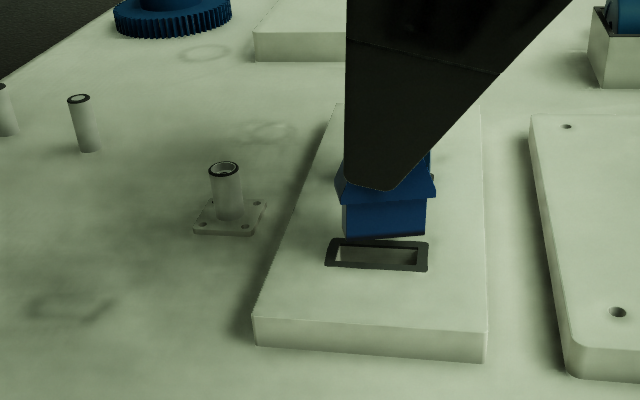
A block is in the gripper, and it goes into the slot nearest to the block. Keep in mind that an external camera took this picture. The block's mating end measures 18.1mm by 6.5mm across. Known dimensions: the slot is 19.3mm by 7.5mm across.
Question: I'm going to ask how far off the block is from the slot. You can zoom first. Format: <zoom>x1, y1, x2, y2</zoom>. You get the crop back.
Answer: <zoom>270, 180, 430, 340</zoom>
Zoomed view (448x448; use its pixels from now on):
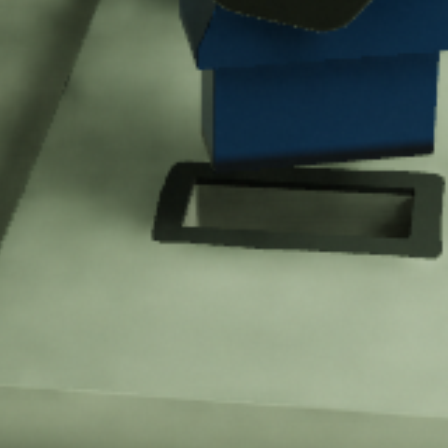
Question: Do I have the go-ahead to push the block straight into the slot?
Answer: No. Tilt the block's top 2 degrees left and 3 degrees towards the camera, pivoting on its leading end. Roll it 18 degrees clockwise, as seen from its top. Shift the block 1.5 mm left and 1.0 mm away from the camera. Then slide it straight in.
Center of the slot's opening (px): (298, 207)
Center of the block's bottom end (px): (316, 144)
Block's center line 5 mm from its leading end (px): (317, 90)
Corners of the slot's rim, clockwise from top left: (193, 176), (416, 188), (410, 239), (179, 226)
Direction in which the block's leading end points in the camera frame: [0.02, 0.89, 0.47]
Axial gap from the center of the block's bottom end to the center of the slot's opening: 7.0 mm
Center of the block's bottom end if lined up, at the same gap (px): (297, 137)
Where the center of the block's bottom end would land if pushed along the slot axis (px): (317, 213)
